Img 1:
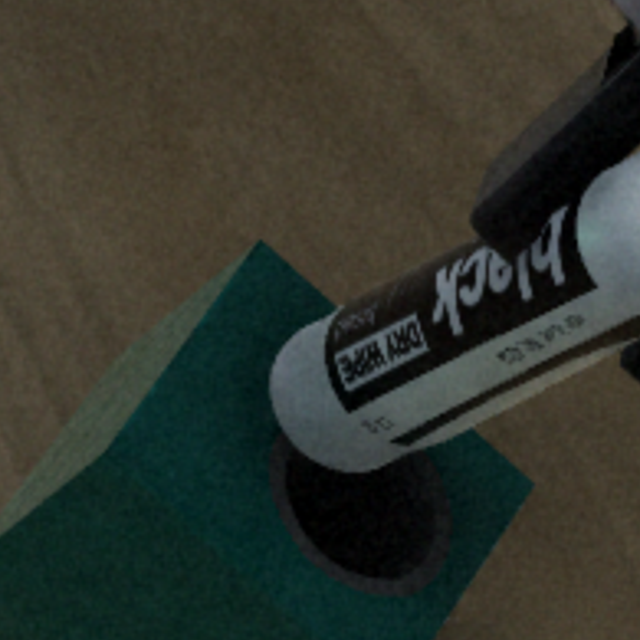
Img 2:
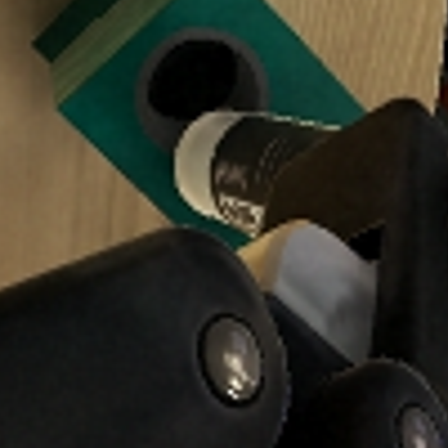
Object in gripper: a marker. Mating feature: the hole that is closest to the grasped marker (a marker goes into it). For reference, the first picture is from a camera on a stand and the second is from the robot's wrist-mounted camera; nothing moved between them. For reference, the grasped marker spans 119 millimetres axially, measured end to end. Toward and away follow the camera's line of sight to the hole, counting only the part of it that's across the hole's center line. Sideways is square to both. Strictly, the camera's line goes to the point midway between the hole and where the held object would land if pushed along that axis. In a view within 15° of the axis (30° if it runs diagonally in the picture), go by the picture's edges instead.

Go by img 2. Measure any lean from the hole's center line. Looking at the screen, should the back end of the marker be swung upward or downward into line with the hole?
downward
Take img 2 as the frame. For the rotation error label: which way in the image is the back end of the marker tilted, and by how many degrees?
Right, 10°
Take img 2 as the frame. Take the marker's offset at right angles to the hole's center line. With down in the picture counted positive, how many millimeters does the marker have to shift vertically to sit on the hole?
-11.2 mm
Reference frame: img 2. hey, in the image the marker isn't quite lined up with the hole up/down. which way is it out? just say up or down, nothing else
down
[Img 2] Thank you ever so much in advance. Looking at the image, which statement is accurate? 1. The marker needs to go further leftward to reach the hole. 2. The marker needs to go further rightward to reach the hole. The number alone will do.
1
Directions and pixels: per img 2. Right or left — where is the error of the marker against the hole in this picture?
Right
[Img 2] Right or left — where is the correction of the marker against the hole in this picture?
Left
